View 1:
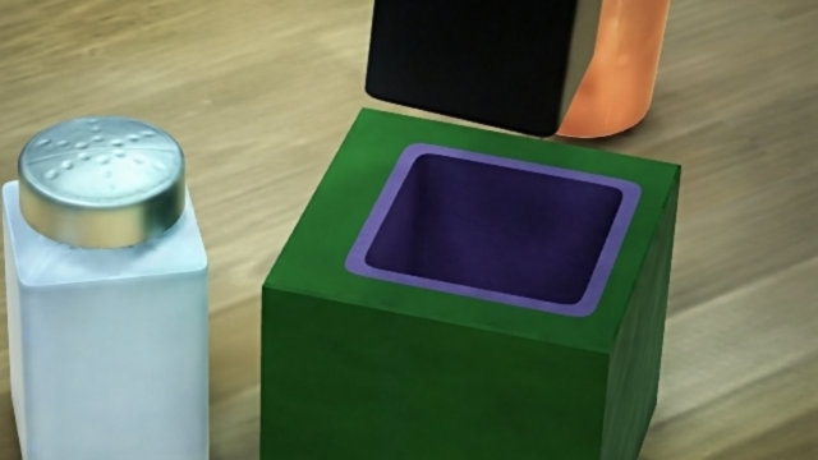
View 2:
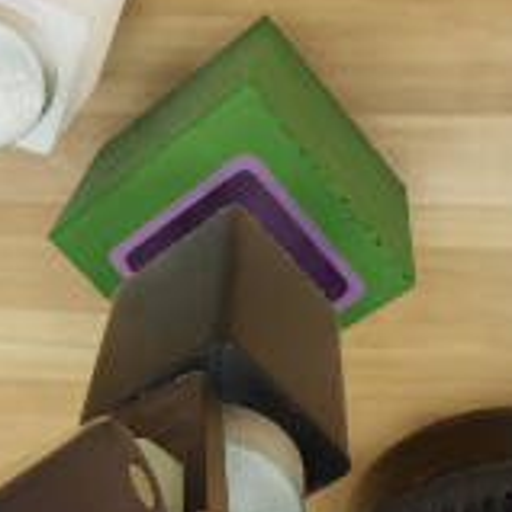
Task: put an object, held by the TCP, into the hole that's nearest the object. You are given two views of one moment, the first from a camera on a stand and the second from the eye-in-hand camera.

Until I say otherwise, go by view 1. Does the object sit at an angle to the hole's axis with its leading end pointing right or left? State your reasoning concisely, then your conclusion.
Leading end at [480, 76]
10 mm back along its center line: [487, 28]
If it were straight, that would be at [483, 28]
The difference has a component of 3.6 px right
At about 5.58 px/mm, that's 3.6 / 5.58 = 0.6 mm
Its tail end leans asin(0.6 / 10) = 3° that way, so its leading end points left
Answer: Left
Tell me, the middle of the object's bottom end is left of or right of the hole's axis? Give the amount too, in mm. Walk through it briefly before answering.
Leading end at [480, 76], hole at [496, 226]
Gap along the axis ≈ 27.7 mm
Pushed straight in, it lands at [473, 203]
Its miss has a component of 24.2 px left
Scale that way ≈ 5.4 px/mm
Offset = 24.2 / 5.4 = 4.5 mm
Answer: 4.5 mm left
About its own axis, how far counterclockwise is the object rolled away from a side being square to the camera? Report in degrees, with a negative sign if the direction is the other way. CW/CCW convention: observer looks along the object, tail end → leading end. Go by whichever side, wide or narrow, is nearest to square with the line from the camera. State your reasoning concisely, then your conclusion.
Across its leading end, its midline runs from [386, 54] to [576, 98]
Square to the camera, that would run from [383, 63] to [578, 89]
So it's rolled about 11° clockwise
Answer: -11
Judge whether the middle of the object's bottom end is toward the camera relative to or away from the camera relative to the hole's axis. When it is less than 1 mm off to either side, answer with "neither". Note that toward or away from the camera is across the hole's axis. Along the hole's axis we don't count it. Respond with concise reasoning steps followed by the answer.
View 1: leading end at [480, 76], hole at [496, 226]
View 2: leading end at [226, 301], hole at [235, 273]
Let g be the gap along the axis, d the offset away from view 1's camera, and s the offset to the right in view 1
s ≈ -4.5 mm
In view 1 it looks 26.9 mm out along the axis: 0.83 g + 0.56 d = 26.9
In view 2 it looks 6.1 mm out along the axis: 0.49 g - 0.78 d + 0.4 s = 6.1
Solving: g = 27.6 mm, d = 7.2 mm
Answer: Away
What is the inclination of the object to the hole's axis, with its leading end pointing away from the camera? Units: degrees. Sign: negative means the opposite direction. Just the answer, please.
-1
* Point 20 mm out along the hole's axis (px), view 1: [502, 135]
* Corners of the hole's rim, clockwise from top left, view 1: [419, 150], [626, 189], [578, 307], [359, 265]
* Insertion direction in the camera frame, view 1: [-0.04, 0.82, 0.57]
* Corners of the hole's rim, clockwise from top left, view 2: [119, 258], [246, 164], [354, 289], [226, 370]
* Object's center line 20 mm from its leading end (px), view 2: [221, 354]
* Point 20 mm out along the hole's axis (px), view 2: [226, 316]
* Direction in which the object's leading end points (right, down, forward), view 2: [0.07, -0.54, 0.84]
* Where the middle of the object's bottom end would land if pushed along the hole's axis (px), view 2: [239, 243]
